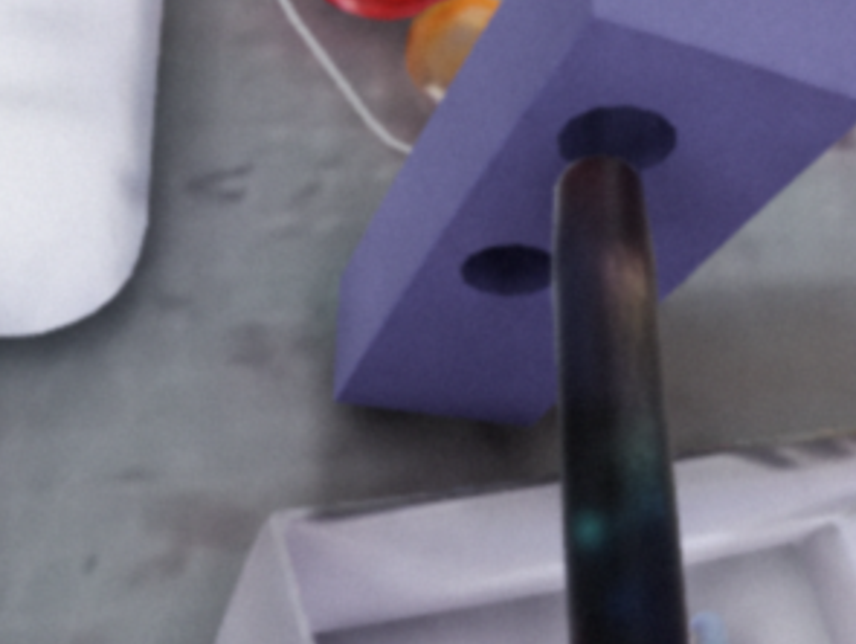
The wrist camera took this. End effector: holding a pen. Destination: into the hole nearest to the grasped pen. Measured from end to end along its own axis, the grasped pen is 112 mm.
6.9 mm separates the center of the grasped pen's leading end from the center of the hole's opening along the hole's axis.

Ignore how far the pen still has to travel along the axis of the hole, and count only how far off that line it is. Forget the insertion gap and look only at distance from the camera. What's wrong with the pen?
Too close to the camera.
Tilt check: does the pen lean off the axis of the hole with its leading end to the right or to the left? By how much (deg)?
1 deg left
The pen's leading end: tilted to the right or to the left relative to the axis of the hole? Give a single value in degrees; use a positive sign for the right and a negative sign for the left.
-1
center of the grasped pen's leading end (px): (598, 168)
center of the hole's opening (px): (616, 141)
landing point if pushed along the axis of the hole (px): (596, 120)
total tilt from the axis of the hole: 1 deg
